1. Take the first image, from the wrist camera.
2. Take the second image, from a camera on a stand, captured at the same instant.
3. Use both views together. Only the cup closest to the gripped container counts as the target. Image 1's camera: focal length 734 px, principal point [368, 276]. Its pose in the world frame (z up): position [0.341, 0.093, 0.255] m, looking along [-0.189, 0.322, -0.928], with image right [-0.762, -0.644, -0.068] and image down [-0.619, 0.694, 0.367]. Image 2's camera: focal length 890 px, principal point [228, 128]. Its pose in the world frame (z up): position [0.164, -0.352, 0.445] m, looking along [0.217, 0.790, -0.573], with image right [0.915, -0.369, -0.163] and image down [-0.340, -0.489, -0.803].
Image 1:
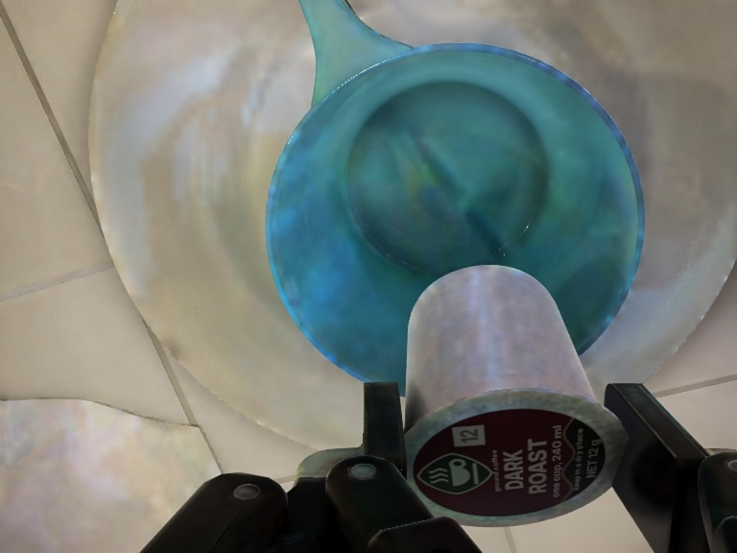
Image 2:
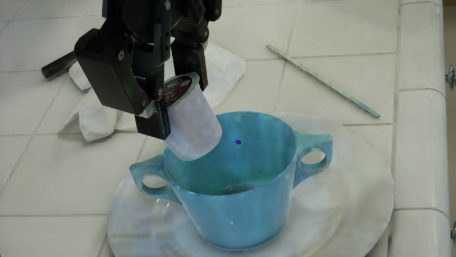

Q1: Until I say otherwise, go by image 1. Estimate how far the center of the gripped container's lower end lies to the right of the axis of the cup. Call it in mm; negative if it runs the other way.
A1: 4.7

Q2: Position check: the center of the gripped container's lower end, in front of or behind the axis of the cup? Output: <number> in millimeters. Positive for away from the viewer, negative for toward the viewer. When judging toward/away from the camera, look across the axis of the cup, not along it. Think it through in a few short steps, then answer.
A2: Image 1: leading end at [480, 312], cup at [450, 240]
Image 2: leading end at [201, 145], cup at [229, 151]
Let g be the gap along the axis, d the offset away from image 1's camera, and s the offset to the right in image 1
s ≈ 4.7 mm
In image 1 it looks 19.4 mm out along the axis: 0.32 g + 0.95 d - 0.04 s = 19.4
In image 2 it looks 8.0 mm out along the axis: 0.8 g + 0.24 d - 0.54 s = 8.0
Solving: g = 7.8 mm, d = 18.0 mm
=> 18.0

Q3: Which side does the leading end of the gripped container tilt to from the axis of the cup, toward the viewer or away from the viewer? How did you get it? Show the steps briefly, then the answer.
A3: If it were straight, the gripped container would be seen about 25° from end-on
It's seen about 46° from end-on
Its rear end leans 46 - 25 = 21° away from the viewer, so its leading end points toward the viewer
=> toward

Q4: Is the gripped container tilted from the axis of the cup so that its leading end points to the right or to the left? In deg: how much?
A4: left, 1°
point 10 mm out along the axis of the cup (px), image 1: [452, 253]
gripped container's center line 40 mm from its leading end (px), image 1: [503, 443]
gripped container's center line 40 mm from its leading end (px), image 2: [171, 101]
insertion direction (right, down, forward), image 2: [0.16, 0.80, 0.57]
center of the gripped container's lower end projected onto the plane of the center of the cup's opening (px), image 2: [203, 153]
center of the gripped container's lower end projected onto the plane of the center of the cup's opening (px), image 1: [478, 300]

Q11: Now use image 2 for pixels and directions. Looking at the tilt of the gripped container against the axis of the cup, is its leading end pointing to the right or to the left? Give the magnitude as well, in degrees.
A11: right, 20°
